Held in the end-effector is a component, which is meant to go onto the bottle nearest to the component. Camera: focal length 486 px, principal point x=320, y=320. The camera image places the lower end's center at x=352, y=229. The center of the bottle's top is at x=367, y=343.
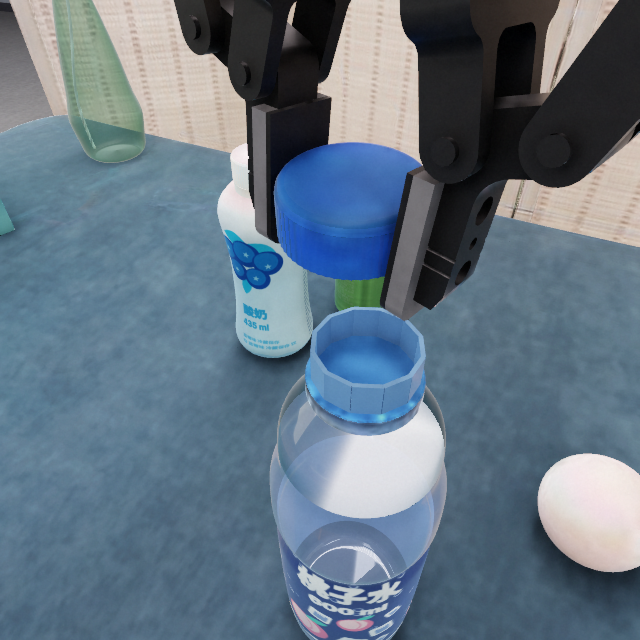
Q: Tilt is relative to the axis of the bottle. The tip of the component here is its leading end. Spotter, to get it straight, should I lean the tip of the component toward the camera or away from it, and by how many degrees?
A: Toward the camera, 6°

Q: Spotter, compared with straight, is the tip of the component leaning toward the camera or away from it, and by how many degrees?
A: Away from the camera, 6°

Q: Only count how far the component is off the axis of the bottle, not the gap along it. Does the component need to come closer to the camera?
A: Yes.

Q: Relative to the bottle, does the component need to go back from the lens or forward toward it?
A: Forward toward the lens, 10.3 mm.

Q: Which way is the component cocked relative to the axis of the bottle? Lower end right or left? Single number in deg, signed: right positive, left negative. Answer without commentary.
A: 0
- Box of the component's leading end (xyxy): [277, 187, 428, 281]
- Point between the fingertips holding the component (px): x=348, y=245
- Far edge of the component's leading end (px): x=356, y=187
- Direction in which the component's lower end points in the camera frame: [0.02, 0.67, 0.74]
